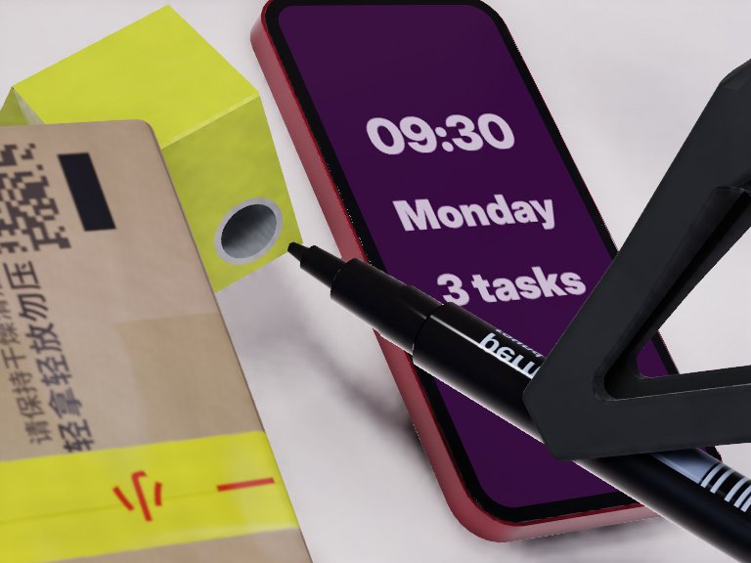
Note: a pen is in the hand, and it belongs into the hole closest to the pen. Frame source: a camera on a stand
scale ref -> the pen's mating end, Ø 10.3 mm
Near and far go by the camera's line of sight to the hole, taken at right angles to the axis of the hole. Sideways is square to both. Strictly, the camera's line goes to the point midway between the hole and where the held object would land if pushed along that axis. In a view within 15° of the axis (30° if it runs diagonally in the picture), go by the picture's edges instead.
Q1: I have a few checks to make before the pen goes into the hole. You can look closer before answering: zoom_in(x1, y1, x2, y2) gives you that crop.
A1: zoom_in(120, 110, 440, 430)
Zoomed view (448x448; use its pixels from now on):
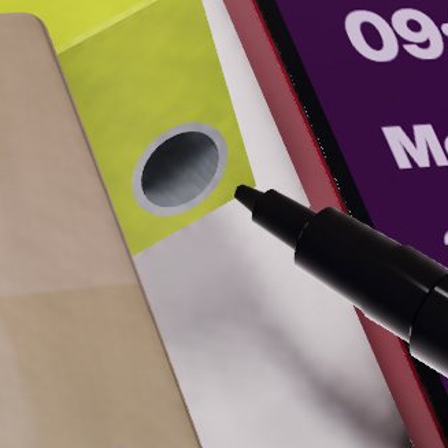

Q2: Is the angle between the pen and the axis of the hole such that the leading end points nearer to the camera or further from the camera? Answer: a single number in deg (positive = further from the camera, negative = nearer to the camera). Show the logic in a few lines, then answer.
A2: If it were straight, the pen would be seen about 45° from end-on
It's seen about 64° from end-on
Its tail end leans 64 - 45 = 19° further from the camera, so its leading end points nearer to the camera
So: -19

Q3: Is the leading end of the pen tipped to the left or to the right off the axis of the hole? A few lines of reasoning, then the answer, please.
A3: Leading end at [234, 188]
30 mm back along its center line: [400, 288]
If it were straight, that would be at [342, 301]
The difference has a component of 51.5 px to the right
At about 7.27 px/mm, that's 51.5 / 7.27 = 7.1 mm
Its tail end leans asin(7.1 / 30) = 14° that way, so its leading end points to the left
So: left

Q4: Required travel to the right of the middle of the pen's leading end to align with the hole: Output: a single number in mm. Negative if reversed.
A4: -3.7

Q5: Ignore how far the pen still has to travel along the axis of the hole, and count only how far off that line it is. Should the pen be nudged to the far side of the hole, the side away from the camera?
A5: No
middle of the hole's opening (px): [180, 169]
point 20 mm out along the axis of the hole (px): [250, 243]
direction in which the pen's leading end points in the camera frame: [-0.79, -0.47, 0.40]
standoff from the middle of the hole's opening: 2.0 mm
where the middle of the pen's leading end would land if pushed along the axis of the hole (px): [227, 181]
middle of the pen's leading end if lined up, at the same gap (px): [187, 176]
